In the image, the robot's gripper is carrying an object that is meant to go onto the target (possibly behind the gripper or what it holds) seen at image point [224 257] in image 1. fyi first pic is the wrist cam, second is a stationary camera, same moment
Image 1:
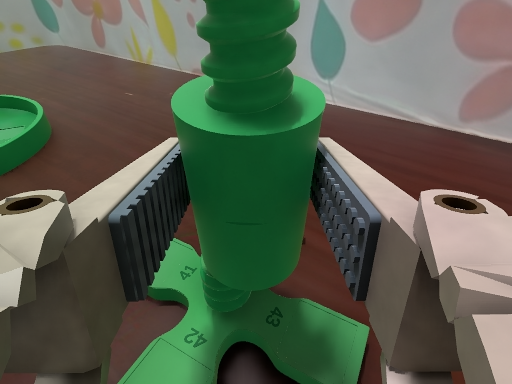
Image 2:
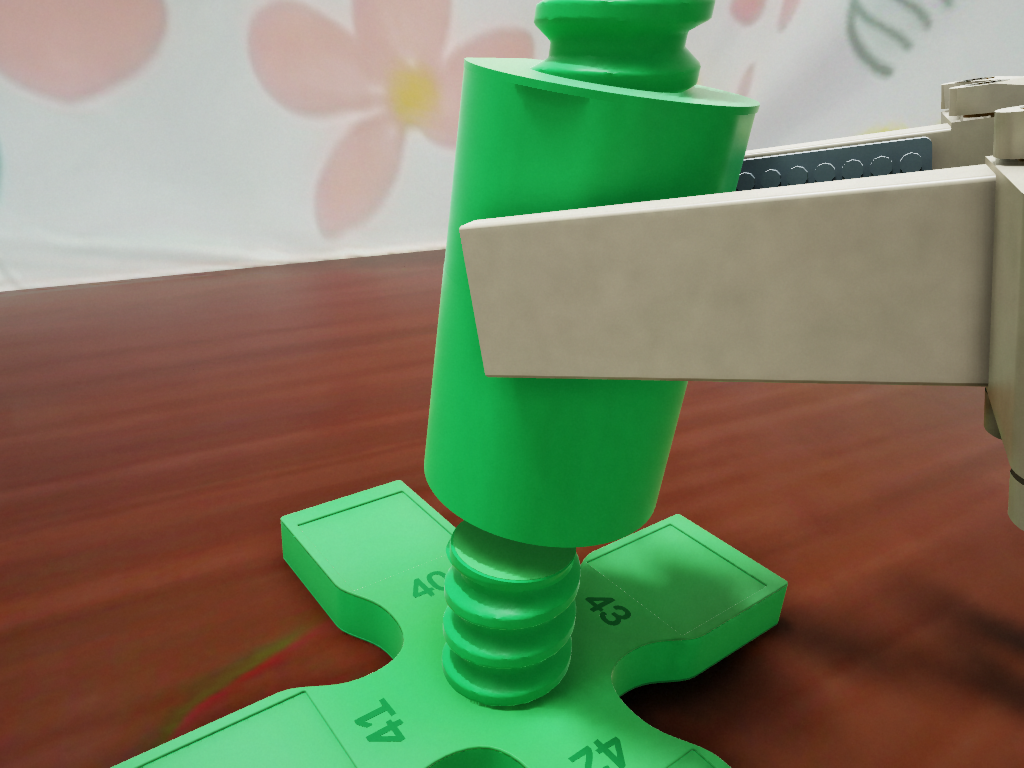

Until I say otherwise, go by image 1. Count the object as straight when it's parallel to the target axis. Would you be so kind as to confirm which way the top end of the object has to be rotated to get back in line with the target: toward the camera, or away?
Away
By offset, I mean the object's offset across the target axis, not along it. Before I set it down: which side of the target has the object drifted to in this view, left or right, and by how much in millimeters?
Right, 12 millimeters
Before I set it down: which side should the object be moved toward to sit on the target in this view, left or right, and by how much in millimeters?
Left, 12 millimeters
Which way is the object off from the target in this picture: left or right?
right
